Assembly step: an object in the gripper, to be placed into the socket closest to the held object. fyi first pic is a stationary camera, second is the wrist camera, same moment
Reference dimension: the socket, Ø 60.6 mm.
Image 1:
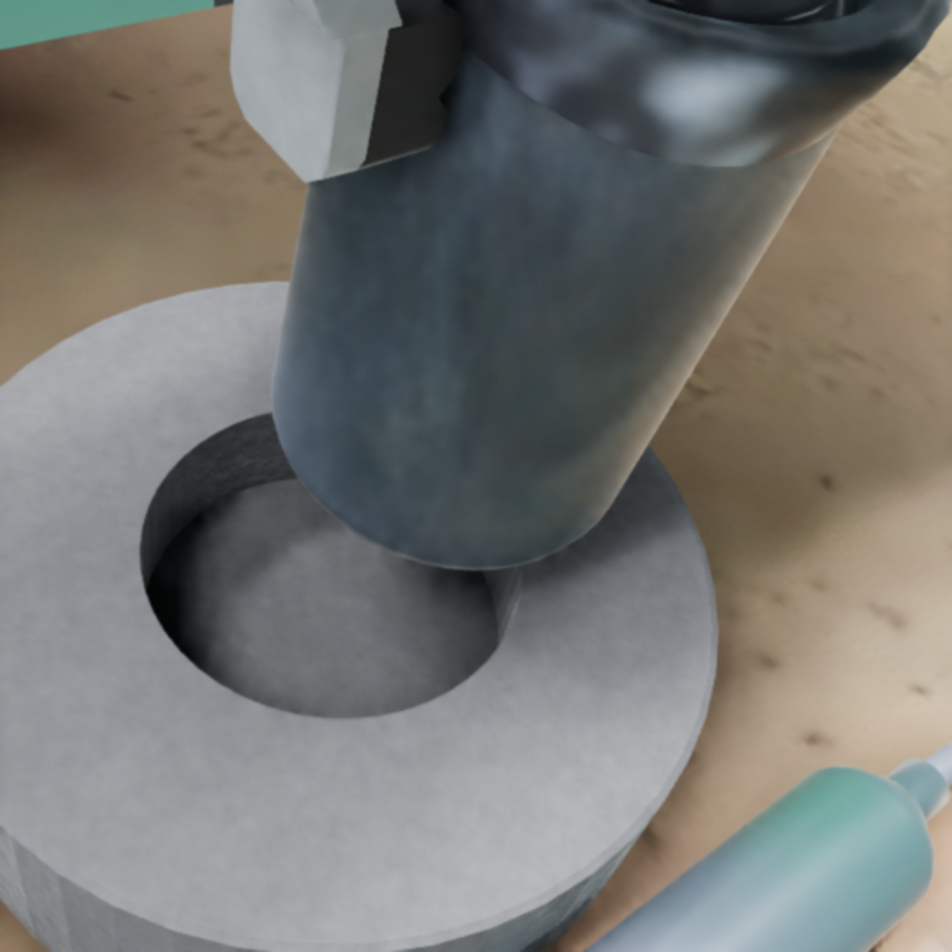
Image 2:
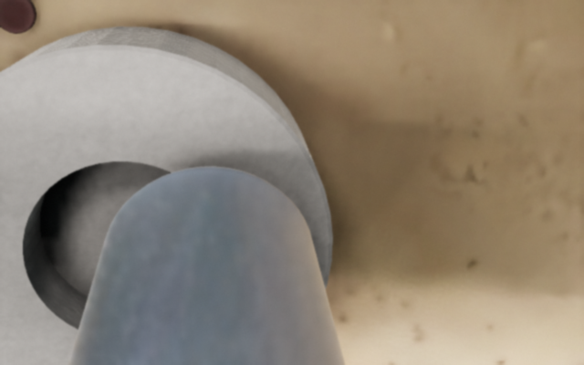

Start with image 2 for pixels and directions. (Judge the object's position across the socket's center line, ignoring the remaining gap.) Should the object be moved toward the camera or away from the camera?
away from the camera

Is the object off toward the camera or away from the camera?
toward the camera

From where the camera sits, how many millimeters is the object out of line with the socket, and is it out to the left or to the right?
24.2 mm, to the right

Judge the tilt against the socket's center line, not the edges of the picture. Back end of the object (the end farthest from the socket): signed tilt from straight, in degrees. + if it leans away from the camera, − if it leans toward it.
4.9°
